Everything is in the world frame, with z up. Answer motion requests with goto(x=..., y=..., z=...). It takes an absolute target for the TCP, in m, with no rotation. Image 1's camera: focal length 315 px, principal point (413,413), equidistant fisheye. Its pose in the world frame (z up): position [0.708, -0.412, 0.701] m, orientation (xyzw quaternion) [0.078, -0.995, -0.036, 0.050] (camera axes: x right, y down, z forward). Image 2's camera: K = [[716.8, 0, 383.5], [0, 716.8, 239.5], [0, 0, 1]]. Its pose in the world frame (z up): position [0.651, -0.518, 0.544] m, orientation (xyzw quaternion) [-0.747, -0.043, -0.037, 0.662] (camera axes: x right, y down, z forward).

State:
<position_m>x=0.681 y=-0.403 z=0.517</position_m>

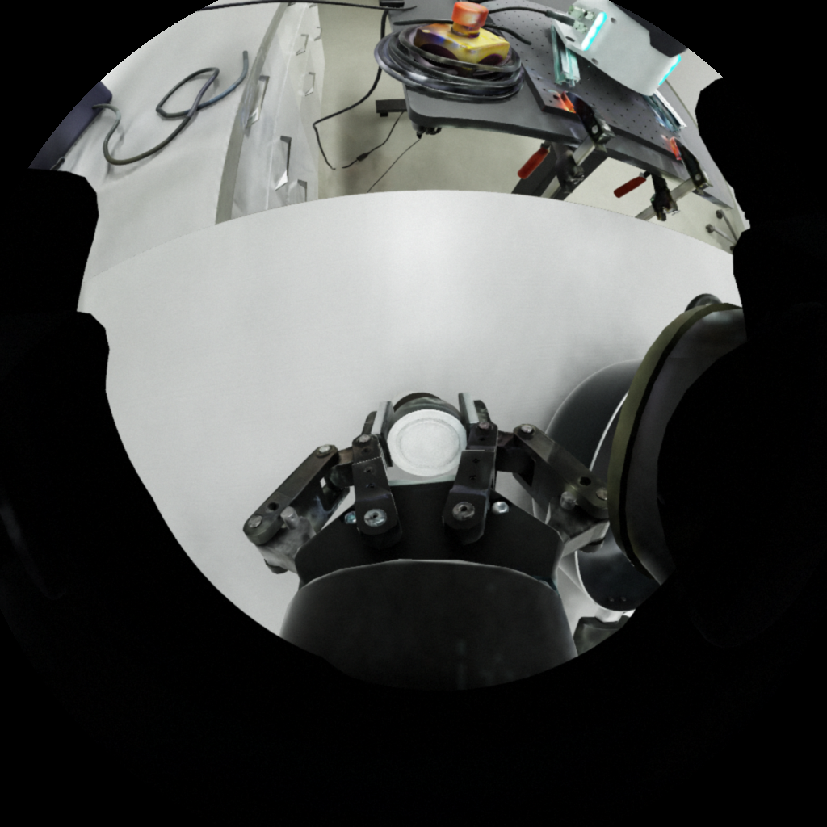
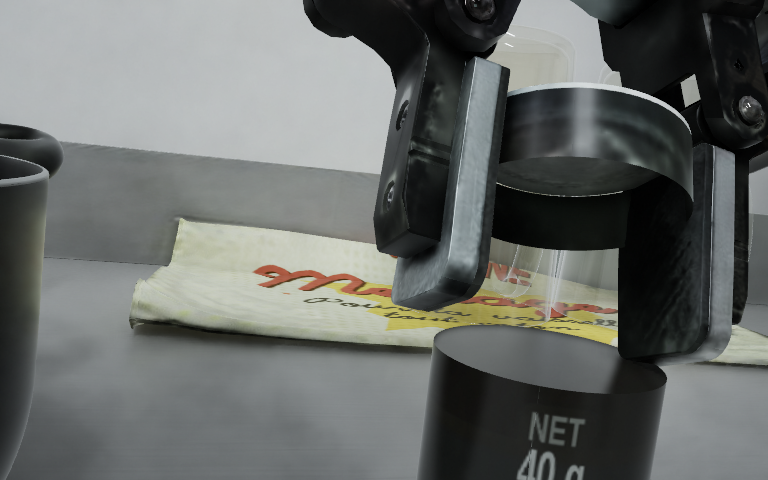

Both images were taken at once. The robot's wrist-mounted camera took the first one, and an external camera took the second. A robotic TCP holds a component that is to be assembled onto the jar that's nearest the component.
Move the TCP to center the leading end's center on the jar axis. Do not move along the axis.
goto(x=0.681, y=-0.403, z=0.517)

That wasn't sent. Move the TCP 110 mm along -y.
goto(x=0.681, y=-0.513, z=0.517)
